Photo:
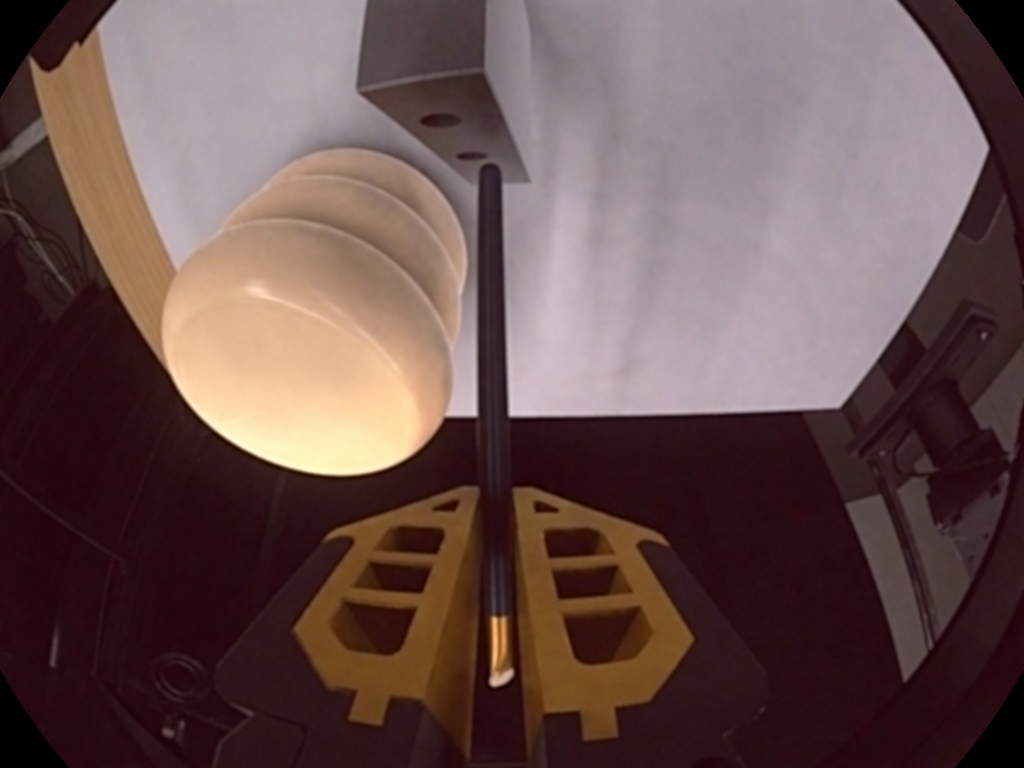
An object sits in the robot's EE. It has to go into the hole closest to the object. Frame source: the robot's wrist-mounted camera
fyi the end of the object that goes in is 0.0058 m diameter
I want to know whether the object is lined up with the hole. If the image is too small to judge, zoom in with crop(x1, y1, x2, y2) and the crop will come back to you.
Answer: crop(380, 110, 600, 330)
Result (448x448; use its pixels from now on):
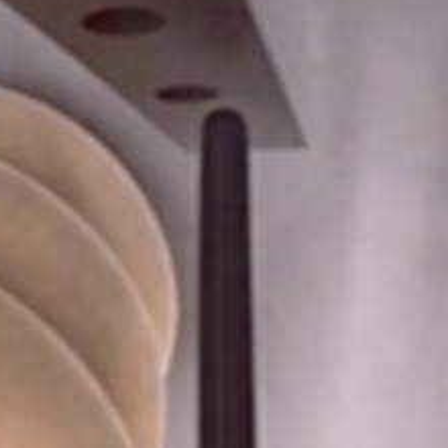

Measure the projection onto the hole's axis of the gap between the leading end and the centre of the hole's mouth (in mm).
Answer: 3

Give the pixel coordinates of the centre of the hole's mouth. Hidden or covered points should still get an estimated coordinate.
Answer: [186, 94]

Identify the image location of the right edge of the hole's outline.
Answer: [219, 94]

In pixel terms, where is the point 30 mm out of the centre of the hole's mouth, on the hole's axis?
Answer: [187, 388]

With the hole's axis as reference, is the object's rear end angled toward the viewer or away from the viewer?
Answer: away

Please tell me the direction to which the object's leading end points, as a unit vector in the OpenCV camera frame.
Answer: [0.00, -0.95, -0.32]

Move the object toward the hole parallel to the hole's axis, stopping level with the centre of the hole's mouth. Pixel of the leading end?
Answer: [224, 75]

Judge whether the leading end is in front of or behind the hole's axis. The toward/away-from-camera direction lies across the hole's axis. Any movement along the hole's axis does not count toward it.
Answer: in front

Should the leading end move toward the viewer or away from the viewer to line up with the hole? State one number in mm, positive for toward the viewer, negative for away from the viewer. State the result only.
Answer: -7

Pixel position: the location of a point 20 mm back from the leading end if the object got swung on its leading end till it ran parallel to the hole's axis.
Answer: [224, 320]

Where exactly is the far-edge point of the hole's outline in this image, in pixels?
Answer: [187, 102]

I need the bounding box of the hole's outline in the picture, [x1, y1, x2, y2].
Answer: [154, 85, 219, 102]

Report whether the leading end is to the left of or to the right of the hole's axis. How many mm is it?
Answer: 4 mm right

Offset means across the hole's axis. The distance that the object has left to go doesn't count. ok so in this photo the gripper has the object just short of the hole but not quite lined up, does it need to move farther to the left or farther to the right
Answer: farther to the left

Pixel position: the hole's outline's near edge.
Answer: [186, 85]

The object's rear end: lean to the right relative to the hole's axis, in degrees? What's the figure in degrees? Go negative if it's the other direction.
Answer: 0
